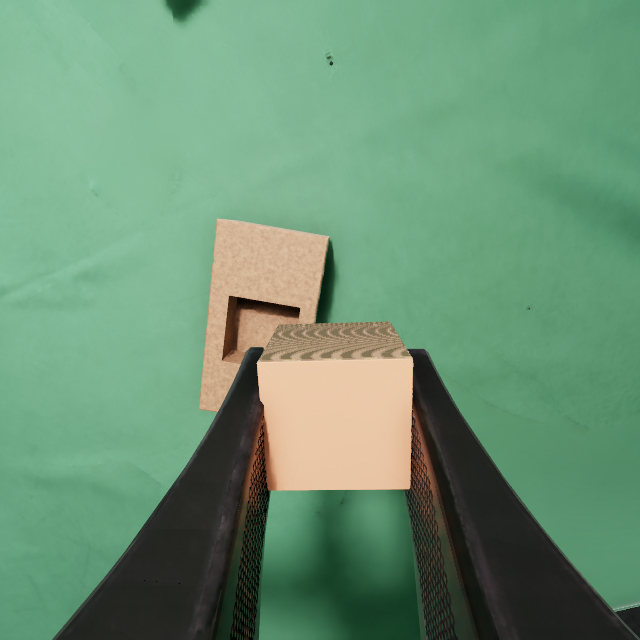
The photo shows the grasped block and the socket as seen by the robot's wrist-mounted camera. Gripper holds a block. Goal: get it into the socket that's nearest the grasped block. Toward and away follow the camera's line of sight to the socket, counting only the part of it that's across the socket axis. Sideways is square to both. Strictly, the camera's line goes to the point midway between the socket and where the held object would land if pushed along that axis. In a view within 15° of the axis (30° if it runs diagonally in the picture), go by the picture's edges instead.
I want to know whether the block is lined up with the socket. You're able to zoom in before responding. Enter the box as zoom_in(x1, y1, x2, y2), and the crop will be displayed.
zoom_in(140, 100, 510, 470)
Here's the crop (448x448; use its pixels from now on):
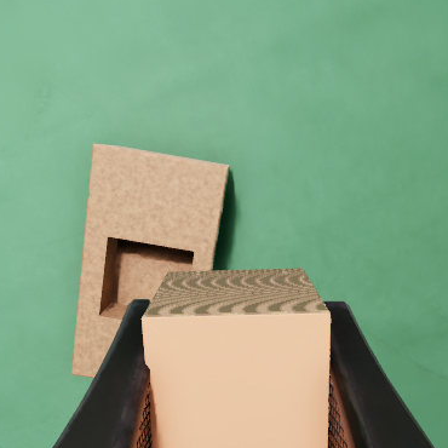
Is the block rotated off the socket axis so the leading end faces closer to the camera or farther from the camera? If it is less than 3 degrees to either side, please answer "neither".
neither
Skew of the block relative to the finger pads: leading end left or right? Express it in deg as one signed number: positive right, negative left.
+1
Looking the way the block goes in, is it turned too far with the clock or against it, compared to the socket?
Against it
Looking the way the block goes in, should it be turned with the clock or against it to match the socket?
With it
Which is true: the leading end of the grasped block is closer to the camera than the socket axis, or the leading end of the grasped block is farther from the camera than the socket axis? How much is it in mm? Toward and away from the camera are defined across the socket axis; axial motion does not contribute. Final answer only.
Closer, 24.6 mm
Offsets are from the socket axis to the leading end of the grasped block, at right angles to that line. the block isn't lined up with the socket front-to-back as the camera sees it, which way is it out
forward, toward the camera
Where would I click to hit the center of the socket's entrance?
(145, 284)
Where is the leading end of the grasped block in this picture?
(236, 331)
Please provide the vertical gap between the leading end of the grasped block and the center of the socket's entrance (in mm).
76.6 mm
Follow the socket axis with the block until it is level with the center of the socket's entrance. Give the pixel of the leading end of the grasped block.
(237, 258)
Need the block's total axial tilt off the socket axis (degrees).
1 degree
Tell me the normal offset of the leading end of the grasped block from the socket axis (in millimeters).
38.9 mm
